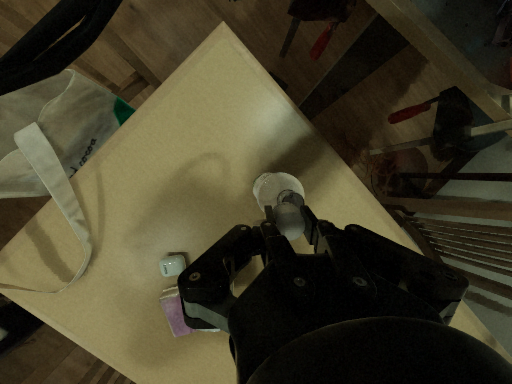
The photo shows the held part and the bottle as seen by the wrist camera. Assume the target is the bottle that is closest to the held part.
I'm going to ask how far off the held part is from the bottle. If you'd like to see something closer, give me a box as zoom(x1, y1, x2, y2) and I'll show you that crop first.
zoom(230, 160, 330, 260)
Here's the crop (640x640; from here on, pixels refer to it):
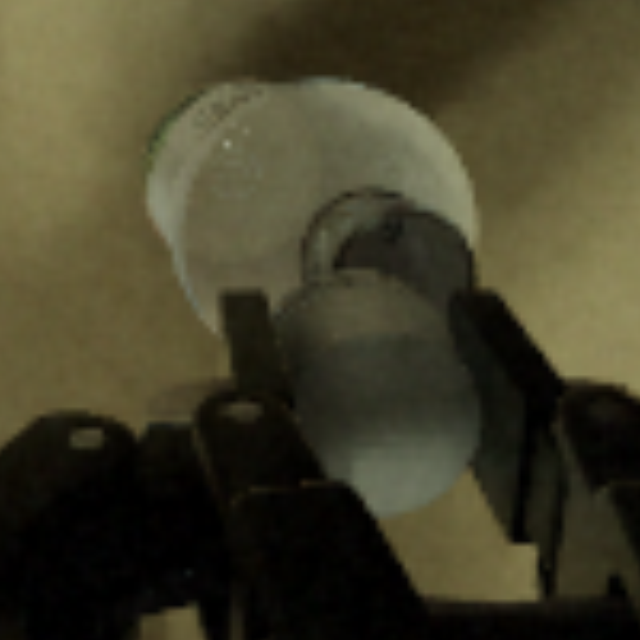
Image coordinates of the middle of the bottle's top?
[404, 281]
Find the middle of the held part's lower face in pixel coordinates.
[350, 364]
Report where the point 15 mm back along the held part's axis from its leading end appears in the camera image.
[368, 403]
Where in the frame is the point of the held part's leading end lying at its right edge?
[449, 364]
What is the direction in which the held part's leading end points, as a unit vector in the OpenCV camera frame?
[-0.01, -0.25, 0.97]
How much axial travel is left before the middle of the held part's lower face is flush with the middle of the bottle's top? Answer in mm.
Can't tell exactly from this far: about 0 to 9 mm. A closer look would settle it.
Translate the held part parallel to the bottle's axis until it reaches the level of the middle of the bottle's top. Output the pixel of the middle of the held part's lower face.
[343, 356]
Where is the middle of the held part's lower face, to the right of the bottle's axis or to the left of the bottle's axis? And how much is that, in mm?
10.0 mm left
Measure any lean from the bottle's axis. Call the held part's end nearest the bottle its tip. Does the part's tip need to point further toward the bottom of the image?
Yes
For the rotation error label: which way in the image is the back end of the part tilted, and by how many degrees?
Left, 4°
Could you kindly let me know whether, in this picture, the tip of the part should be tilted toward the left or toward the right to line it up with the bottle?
The tip should be tilted toward the left.
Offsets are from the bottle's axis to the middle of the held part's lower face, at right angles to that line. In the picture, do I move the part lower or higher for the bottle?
Move it higher in the picture.
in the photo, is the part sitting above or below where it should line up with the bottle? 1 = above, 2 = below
2
